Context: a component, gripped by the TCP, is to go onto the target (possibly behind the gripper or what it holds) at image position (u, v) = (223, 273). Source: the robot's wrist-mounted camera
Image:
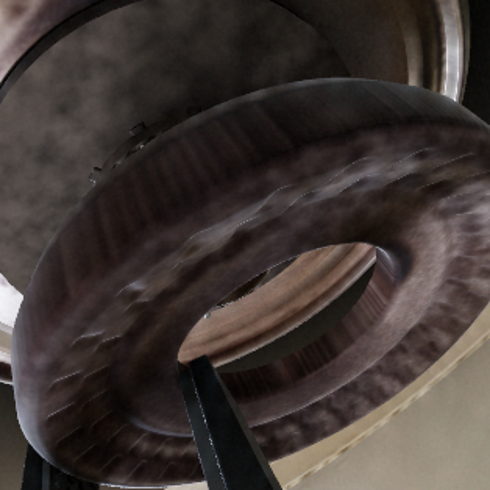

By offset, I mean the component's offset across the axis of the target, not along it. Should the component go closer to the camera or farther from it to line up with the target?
Closer
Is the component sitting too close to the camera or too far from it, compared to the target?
Too far
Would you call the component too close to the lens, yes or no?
No
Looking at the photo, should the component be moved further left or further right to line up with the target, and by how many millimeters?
Further left, 7.4 mm
